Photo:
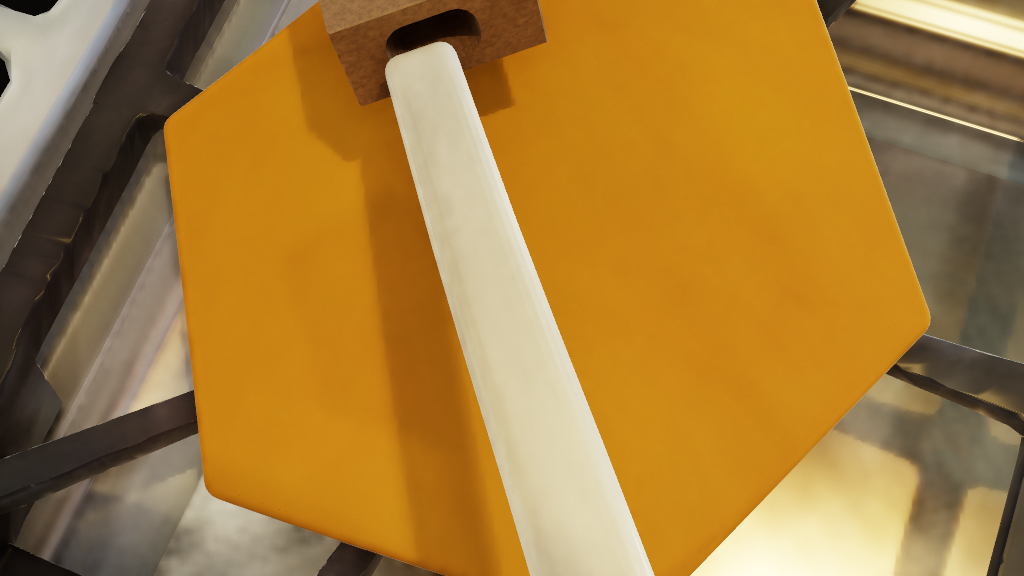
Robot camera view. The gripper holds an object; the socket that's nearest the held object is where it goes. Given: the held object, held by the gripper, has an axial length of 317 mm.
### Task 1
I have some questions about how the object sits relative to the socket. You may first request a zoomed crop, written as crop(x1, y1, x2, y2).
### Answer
crop(250, 0, 550, 300)
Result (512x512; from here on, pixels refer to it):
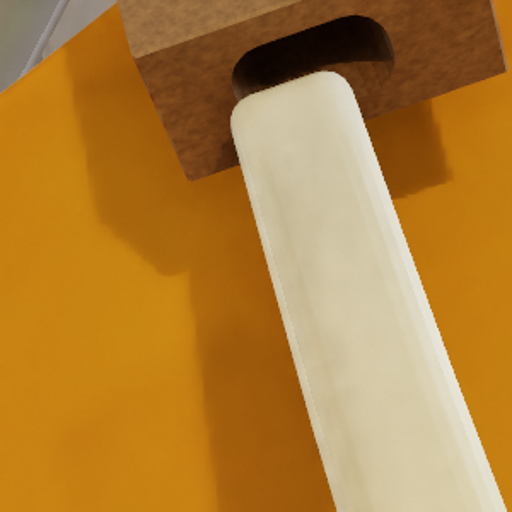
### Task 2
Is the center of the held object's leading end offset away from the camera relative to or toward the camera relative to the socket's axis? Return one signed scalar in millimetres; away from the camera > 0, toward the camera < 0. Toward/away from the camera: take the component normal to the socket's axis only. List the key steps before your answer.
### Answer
Leading end at [288, 100], socket at [314, 71]
Gap along the axis ≈ 5.5 mm
Pushed straight in, it lands at [278, 69]
Its miss has a component of 13.3 px toward the camera
Scale that way ≈ 6.1 px/mm
Offset = 13.3 / 6.1 = 2.2 mm
Final answer: -2.2
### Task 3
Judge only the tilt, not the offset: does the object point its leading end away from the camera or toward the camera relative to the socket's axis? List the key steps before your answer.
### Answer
If it were straight, the object would be seen about 45° from end-on
It's seen about 34° from end-on
Its back end leans 45 - 34 = 11° toward the camera, so its leading end points away from the camera
Final answer: away
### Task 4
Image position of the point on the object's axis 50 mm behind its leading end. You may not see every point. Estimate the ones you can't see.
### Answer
[377, 369]
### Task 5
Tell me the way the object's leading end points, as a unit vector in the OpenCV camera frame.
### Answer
[-0.23, -0.68, 0.69]
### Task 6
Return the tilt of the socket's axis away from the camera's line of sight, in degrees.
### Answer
44°
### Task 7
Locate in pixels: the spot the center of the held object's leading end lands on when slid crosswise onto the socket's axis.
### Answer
[324, 101]
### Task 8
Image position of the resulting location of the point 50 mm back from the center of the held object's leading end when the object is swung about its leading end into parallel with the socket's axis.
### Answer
[397, 422]
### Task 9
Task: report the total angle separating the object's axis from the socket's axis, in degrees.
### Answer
10°
